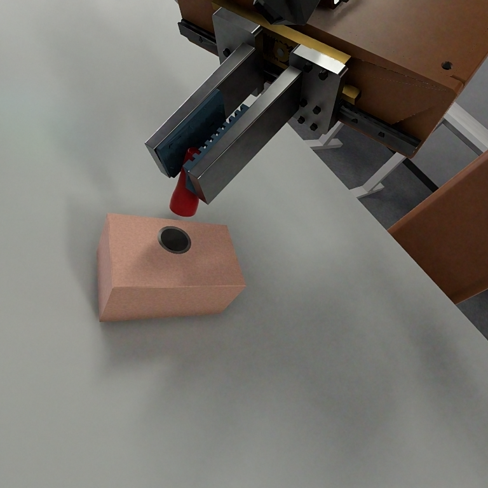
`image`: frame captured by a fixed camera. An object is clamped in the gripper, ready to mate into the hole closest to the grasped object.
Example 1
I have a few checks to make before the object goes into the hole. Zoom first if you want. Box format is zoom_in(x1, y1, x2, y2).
zoom_in(110, 160, 250, 300)
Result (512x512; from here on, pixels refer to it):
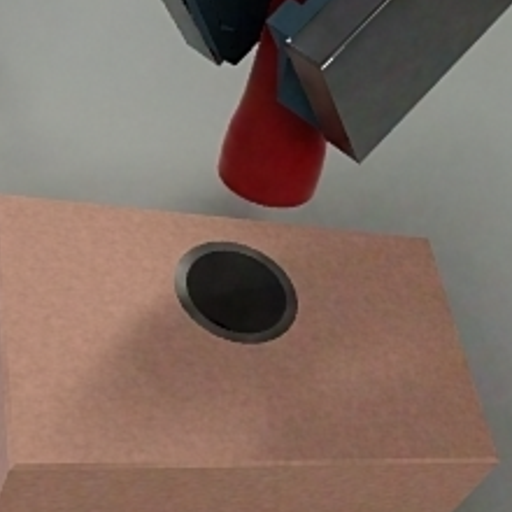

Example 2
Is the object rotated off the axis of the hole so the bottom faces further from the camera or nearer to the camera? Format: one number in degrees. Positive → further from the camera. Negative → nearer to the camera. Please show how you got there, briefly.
If it were straight, the object would be seen about 48° from end-on
It's seen about 56° from end-on
Its back end leans 56 - 48 = 8° further from the camera, so its bottom points nearer to the camera
=> -8

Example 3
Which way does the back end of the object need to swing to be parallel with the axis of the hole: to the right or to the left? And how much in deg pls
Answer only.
10° right

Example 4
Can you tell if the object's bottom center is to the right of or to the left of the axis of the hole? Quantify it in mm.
3.8 mm left

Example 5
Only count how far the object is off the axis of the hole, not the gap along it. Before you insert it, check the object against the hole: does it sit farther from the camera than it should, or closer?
Farther

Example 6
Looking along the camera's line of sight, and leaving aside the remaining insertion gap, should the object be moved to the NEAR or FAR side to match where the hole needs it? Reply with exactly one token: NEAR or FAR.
NEAR

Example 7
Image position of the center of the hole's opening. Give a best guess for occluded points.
[237, 291]

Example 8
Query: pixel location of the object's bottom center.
[266, 178]

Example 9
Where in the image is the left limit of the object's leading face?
[218, 161]

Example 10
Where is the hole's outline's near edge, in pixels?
[219, 326]

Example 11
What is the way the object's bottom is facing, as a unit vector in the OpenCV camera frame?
[-0.33, 0.74, 0.58]

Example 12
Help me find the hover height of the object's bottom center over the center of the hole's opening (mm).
18.6

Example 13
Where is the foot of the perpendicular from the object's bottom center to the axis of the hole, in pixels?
[280, 212]

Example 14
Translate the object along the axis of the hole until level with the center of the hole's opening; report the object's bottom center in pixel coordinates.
[225, 258]
